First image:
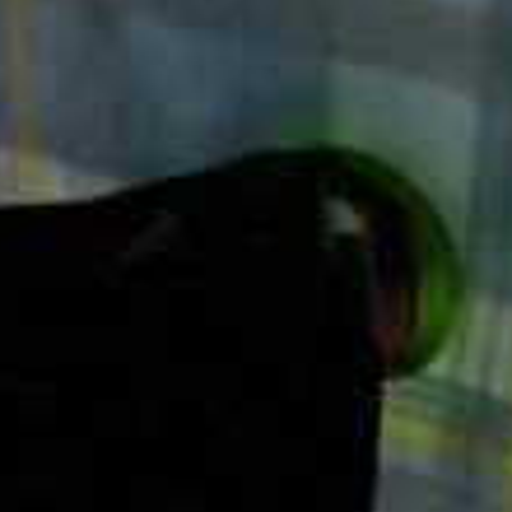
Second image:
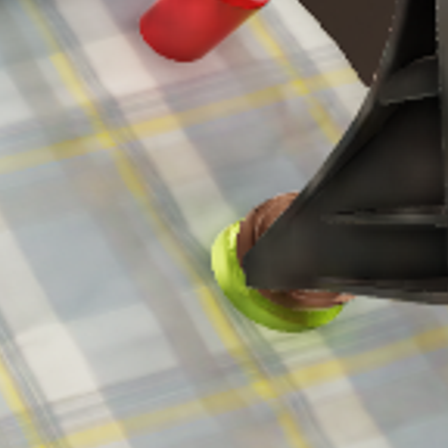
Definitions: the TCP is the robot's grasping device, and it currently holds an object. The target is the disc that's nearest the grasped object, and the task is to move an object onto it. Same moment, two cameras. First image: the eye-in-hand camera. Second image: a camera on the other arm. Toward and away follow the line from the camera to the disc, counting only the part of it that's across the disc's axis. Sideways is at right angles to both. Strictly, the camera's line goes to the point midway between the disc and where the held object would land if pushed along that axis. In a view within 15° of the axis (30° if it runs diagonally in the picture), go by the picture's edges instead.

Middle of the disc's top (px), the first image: (324, 277)
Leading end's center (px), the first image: (298, 277)
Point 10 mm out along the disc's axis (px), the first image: (296, 302)
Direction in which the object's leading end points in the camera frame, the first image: [0.36, -0.49, 0.80]
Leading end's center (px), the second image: (296, 254)
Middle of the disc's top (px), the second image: (286, 268)
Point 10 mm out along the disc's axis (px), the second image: (312, 253)
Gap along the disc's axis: 4.5 mm
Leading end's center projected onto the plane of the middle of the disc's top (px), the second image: (285, 260)
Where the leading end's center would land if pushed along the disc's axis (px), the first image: (310, 266)
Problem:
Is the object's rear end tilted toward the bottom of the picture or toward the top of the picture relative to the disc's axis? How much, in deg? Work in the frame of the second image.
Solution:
Down, 8°
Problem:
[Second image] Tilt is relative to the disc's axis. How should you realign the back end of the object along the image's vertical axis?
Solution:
Tilt it up
